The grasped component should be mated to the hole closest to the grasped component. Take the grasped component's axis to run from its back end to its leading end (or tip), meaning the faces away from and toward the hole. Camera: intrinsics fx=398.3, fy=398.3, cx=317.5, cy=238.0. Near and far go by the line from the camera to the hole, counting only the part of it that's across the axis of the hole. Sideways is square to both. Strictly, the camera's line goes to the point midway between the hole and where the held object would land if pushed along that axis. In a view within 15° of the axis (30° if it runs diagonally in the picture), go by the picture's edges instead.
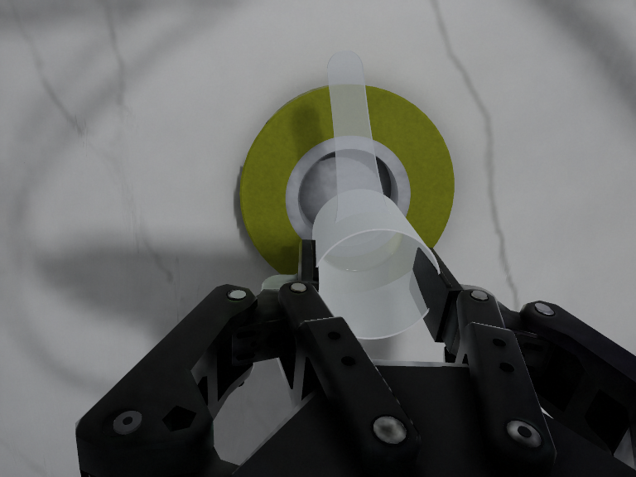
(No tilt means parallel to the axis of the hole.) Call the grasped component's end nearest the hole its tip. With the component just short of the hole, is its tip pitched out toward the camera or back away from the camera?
Out toward the camera

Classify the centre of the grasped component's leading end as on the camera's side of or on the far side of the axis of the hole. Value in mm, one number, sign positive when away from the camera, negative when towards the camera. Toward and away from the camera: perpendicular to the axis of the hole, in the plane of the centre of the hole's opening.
12.5

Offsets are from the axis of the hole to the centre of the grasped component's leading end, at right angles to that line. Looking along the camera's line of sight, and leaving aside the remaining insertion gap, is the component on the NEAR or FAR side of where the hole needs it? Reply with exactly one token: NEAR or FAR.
FAR

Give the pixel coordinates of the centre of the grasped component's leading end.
(358, 231)

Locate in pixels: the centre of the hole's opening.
(348, 199)

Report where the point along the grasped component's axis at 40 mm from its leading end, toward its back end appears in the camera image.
(371, 275)

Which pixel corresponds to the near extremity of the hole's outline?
(328, 153)

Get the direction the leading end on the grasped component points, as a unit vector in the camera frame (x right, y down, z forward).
[-0.04, -0.43, 0.90]

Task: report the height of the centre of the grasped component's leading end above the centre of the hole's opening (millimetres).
12.0 mm

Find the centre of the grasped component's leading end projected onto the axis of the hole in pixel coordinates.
(351, 207)

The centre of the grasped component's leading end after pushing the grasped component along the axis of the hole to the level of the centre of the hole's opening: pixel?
(354, 223)
